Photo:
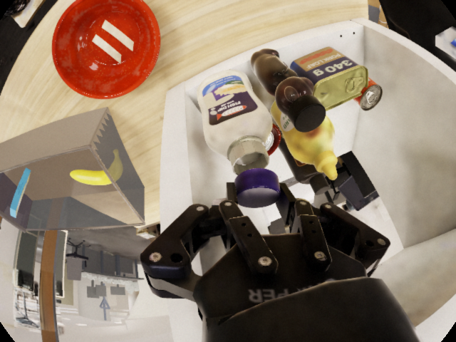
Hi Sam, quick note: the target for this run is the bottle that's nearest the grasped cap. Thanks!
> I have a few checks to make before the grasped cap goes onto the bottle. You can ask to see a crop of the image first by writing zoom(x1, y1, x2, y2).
zoom(220, 130, 320, 230)
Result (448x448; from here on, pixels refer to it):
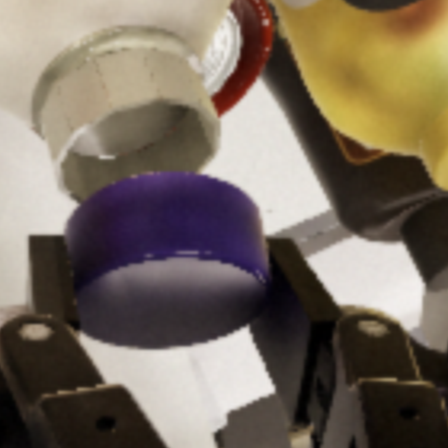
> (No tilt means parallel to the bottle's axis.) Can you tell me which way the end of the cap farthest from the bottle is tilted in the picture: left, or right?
Left
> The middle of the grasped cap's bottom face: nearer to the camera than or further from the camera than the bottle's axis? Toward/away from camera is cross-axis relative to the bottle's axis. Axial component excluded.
further
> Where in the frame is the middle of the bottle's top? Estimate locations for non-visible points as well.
(139, 157)
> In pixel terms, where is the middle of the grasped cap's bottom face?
(161, 230)
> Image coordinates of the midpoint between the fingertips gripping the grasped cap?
(157, 276)
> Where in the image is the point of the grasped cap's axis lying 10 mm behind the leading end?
(165, 273)
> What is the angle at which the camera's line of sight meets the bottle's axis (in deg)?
55
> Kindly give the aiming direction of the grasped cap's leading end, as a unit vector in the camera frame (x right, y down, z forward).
[0.00, -0.82, 0.57]
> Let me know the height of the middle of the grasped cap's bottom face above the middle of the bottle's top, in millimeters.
16
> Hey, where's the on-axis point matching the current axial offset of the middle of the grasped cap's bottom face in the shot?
(160, 218)
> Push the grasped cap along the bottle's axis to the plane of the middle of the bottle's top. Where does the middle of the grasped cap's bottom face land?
(140, 170)
